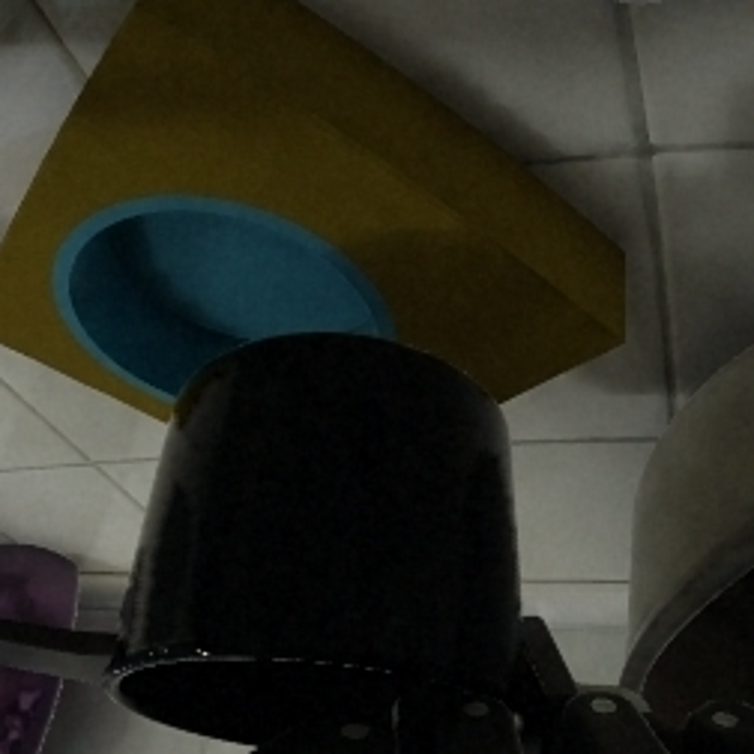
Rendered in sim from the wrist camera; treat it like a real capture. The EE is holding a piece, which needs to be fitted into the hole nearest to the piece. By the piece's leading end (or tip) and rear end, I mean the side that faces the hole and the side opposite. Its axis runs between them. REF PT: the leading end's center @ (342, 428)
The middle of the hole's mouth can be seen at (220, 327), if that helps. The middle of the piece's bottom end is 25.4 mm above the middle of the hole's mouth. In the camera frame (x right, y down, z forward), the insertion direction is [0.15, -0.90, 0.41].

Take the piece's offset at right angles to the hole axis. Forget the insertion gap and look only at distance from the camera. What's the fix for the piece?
Move it away from the camera.
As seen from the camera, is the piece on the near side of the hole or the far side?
near
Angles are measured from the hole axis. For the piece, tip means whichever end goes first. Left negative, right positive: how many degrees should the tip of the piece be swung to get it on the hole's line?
5°
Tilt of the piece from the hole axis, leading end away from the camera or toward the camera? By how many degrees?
2 deg away
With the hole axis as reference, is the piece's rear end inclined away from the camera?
No
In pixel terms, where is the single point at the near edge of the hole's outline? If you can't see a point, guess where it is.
(239, 217)
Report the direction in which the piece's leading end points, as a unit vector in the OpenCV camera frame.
[0.06, -0.91, 0.41]
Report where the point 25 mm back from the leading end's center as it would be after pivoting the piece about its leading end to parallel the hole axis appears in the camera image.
(319, 535)
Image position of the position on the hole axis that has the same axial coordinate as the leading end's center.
(190, 416)
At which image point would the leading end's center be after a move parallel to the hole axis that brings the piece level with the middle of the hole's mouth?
(362, 335)
